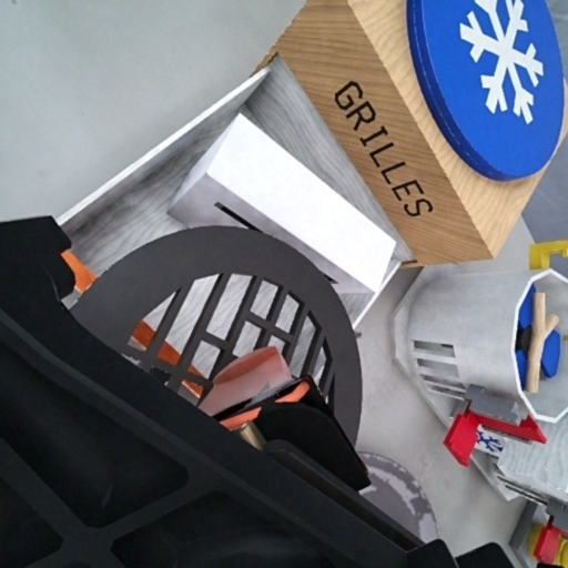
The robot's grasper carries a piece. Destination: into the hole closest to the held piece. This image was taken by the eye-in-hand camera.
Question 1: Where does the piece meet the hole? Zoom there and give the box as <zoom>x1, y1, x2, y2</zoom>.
<zoom>120, 40, 440, 360</zoom>
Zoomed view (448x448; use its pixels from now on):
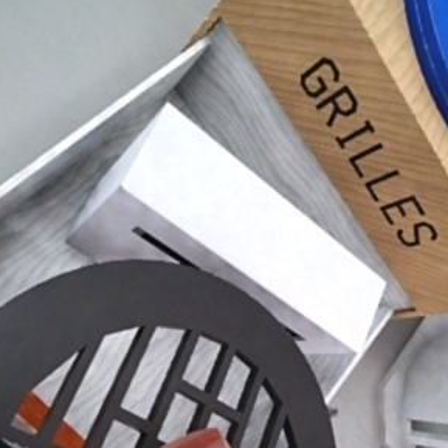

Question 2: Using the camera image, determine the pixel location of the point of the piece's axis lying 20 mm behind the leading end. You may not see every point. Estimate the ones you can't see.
(229, 346)

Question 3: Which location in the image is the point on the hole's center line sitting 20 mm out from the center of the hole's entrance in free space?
(205, 333)

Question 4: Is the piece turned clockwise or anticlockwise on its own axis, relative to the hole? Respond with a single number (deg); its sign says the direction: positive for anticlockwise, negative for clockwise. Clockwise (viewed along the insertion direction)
-4

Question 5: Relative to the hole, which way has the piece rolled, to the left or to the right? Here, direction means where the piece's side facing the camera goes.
Right

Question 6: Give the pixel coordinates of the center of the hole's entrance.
(225, 289)

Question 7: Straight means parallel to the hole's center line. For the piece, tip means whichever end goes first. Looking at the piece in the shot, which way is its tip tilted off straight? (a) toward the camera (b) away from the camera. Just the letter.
b

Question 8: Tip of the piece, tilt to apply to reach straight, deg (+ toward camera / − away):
6°

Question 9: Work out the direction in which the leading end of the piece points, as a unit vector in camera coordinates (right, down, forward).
[0.34, -0.87, 0.36]

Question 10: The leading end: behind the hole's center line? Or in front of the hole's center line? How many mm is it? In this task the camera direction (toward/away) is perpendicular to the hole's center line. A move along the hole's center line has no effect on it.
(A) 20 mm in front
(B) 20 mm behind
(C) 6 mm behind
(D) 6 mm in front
A

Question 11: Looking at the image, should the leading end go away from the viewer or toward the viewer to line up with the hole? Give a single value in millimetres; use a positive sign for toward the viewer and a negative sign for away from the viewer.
-20

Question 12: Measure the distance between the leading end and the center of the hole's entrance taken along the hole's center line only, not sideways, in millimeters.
7

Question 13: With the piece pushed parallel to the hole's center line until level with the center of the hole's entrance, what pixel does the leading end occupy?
(255, 281)

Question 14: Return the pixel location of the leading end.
(248, 297)

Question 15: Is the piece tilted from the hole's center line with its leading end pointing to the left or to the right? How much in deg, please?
2 degrees left

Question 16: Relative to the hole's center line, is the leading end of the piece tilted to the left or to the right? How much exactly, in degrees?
2 degrees left

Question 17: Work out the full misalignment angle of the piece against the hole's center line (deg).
6
